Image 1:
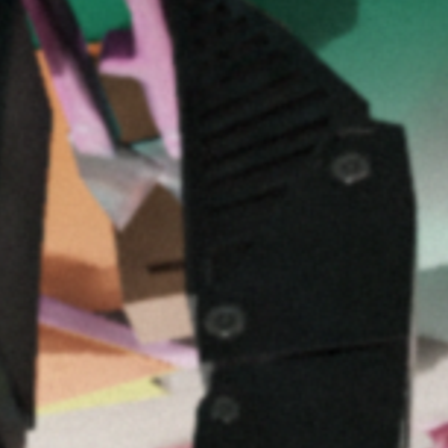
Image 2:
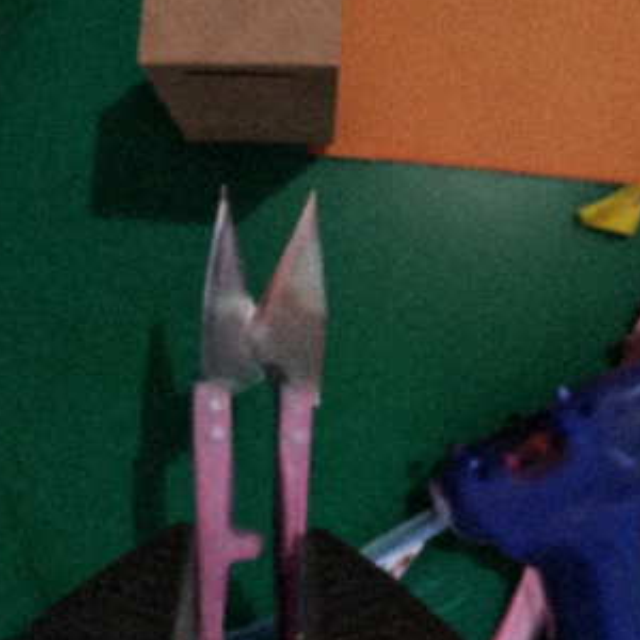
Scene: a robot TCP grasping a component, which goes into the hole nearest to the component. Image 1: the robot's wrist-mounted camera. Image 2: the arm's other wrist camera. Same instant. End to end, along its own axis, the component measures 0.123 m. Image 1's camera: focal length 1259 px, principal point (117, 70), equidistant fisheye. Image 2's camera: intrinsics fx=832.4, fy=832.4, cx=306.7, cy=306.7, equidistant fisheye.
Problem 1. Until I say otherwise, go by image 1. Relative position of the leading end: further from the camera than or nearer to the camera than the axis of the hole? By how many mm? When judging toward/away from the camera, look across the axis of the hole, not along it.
Nearer, 0.2 mm

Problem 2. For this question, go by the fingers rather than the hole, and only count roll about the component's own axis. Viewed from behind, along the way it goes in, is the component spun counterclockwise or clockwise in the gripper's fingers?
clockwise

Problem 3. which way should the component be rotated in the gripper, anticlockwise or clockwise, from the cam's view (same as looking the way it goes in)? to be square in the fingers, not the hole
anticlockwise

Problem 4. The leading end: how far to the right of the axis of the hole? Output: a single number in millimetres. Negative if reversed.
-6.8
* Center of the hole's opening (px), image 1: (204, 262)
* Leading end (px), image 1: (163, 229)
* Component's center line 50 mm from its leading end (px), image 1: (128, 124)
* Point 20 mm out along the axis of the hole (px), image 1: (195, 229)
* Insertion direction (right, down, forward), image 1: [0.16, 0.50, 0.85]
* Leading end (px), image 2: (269, 186)
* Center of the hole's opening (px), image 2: (244, 73)
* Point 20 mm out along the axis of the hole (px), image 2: (239, 160)
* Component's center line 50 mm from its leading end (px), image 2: (261, 420)
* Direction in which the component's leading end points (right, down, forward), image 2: [0.03, -1.00, 0.05]
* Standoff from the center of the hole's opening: 25.9 mm
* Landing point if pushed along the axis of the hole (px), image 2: (274, 72)
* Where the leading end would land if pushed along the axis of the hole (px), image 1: (177, 271)

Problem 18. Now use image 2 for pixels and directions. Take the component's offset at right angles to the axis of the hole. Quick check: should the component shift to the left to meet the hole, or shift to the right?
It should shift to the left.
